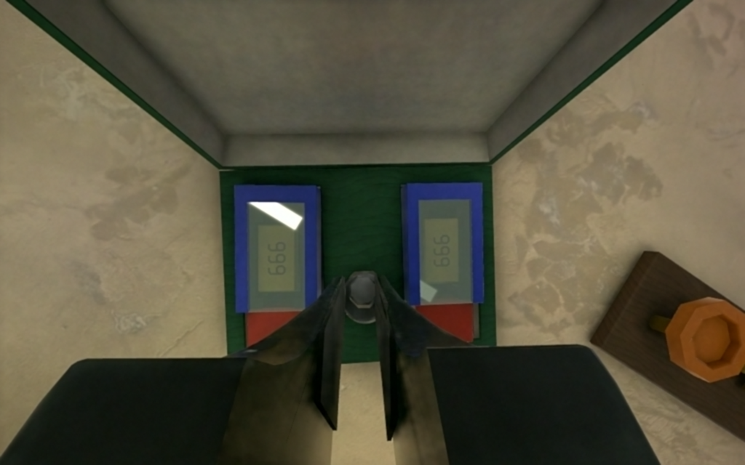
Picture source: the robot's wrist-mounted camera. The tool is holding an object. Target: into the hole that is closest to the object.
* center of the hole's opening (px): (364, 294)
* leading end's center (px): (365, 300)
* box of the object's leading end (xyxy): [342, 278, 387, 323]
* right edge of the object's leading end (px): (387, 299)
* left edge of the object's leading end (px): (342, 301)
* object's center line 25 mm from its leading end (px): (363, 291)
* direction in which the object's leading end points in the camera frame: [0.01, 0.40, 0.91]
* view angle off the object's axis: 10.2 deg
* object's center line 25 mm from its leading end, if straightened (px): (367, 313)
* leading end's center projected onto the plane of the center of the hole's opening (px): (364, 294)
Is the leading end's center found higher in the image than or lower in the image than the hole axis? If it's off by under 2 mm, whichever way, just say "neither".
neither
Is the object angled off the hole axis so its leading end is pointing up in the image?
no
